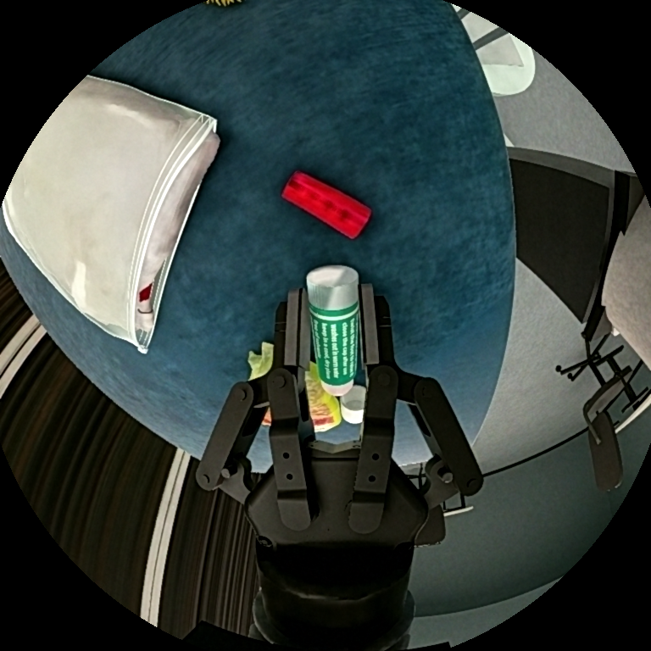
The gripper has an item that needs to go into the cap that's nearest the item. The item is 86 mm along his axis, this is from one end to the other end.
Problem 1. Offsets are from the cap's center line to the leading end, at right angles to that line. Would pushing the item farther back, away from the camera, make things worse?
No
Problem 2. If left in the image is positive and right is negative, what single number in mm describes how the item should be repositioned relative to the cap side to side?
-14 mm
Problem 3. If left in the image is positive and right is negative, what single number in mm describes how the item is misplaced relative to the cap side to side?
+14 mm
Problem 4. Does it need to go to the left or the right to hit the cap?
right
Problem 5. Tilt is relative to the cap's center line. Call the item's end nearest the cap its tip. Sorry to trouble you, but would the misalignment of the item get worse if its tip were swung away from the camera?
No
